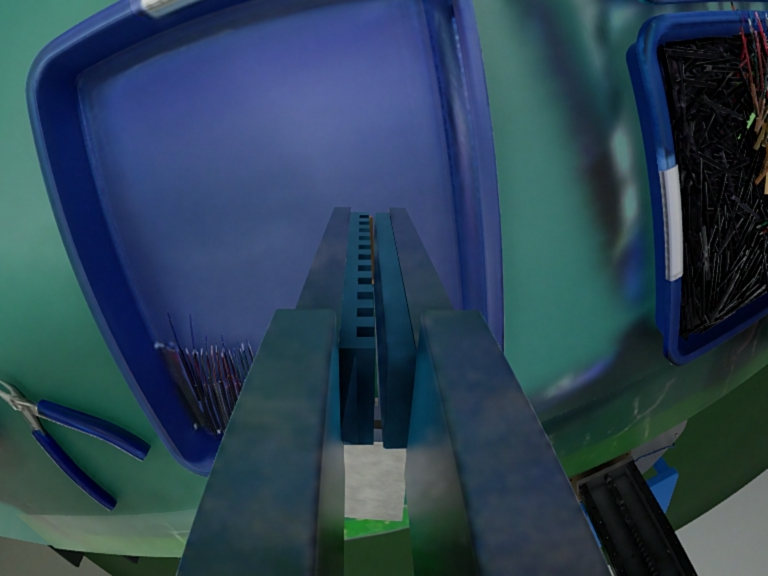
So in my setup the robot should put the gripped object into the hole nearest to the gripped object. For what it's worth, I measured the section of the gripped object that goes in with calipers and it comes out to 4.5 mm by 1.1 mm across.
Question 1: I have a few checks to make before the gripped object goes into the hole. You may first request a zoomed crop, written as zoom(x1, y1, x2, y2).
zoom(330, 360, 430, 460)
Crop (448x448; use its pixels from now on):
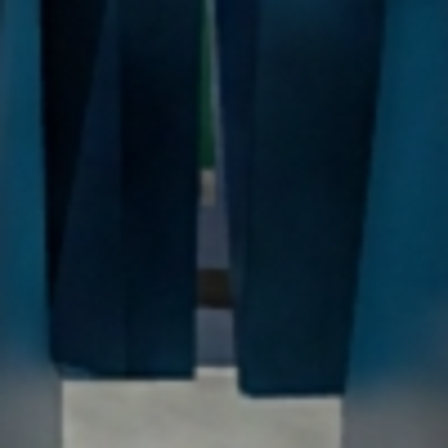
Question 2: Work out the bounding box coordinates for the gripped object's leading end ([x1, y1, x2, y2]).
[145, 190, 215, 207]
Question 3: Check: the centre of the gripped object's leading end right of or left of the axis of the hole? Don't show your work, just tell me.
Left
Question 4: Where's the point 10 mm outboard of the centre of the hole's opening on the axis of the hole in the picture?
[195, 161]
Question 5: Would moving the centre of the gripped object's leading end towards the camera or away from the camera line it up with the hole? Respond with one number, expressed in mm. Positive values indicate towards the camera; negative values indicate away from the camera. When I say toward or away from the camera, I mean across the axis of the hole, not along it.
7
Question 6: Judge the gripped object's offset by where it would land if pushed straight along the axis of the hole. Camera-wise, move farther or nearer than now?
Nearer
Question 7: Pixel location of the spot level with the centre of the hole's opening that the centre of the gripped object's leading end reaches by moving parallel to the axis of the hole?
[180, 206]
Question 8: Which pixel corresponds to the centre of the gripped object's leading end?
[179, 198]
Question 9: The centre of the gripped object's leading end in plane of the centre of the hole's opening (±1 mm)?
Yes
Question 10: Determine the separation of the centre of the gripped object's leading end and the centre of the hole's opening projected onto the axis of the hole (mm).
1 mm
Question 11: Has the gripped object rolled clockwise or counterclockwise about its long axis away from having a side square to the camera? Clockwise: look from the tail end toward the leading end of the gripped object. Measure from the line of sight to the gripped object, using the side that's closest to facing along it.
Clockwise
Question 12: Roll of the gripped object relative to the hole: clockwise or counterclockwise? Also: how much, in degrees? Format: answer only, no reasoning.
Clockwise, 9 deg
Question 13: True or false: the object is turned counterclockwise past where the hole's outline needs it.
False
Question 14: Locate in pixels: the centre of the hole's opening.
[195, 287]
